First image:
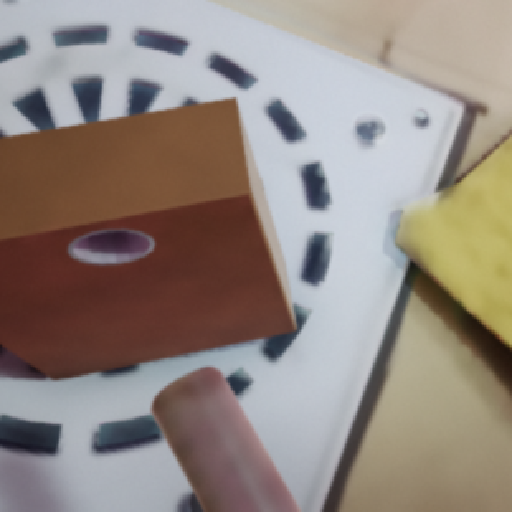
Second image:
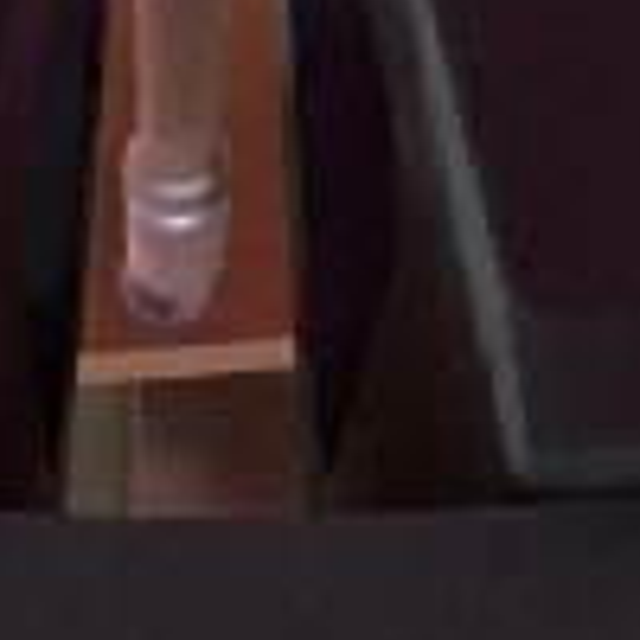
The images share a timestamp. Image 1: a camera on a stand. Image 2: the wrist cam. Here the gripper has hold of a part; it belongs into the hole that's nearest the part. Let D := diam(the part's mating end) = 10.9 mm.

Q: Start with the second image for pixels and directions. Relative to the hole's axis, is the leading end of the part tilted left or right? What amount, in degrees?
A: Right, 21 degrees
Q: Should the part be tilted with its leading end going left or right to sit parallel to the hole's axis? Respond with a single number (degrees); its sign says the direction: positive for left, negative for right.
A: 21
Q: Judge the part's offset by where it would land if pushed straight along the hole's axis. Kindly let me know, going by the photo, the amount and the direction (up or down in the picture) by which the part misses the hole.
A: Down, 6.1 mm
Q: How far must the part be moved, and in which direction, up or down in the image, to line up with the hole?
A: 6.1 mm up
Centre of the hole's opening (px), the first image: (112, 247)
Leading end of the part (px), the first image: (183, 385)
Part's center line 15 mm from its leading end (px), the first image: (233, 476)
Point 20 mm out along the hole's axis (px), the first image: (121, 366)
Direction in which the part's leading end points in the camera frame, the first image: [-0.55, -0.79, 0.28]
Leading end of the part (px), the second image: (175, 261)
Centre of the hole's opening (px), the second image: (163, 282)
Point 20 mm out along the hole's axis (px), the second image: (223, 237)
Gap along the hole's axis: 26.4 mm
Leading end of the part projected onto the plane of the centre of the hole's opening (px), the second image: (99, 317)
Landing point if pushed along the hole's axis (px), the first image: (166, 224)
